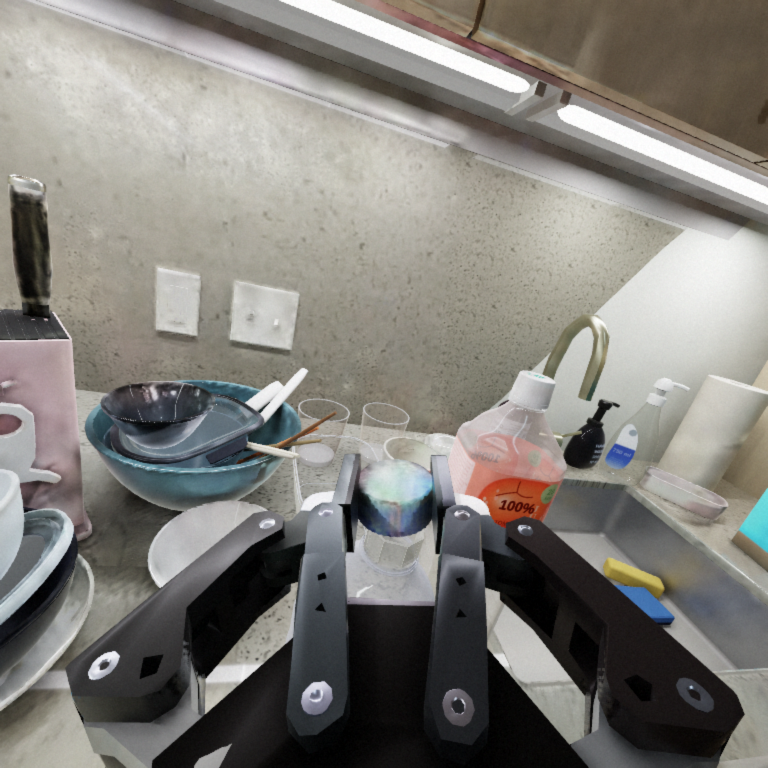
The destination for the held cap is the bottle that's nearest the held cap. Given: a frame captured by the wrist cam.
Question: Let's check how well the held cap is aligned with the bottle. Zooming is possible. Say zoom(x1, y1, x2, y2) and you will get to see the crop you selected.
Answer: zoom(340, 420, 500, 580)
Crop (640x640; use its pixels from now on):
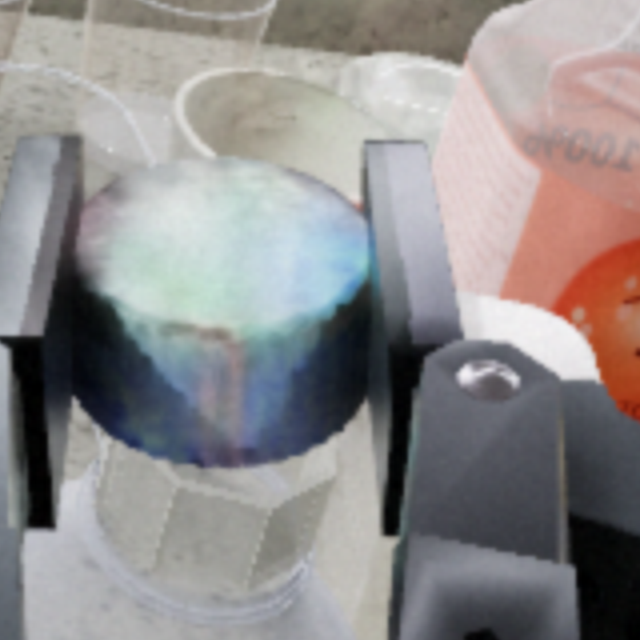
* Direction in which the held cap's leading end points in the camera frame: [-0.01, 0.95, 0.32]
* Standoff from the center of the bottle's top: 15.4 mm
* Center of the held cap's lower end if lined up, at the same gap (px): [259, 311]
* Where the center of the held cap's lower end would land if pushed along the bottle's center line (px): [186, 469]
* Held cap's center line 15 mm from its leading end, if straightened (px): [252, 246]
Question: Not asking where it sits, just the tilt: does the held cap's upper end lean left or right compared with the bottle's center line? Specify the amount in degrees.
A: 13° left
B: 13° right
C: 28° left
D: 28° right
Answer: A
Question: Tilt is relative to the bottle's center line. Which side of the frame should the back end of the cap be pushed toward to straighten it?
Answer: Right
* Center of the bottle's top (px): [228, 416]
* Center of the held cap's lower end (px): [218, 359]
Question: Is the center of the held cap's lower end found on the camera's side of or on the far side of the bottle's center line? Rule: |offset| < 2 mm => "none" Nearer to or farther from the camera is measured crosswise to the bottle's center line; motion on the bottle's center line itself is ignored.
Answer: Camera's side
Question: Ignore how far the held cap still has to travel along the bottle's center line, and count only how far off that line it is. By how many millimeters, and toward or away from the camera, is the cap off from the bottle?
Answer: 10.8 mm toward the camera.
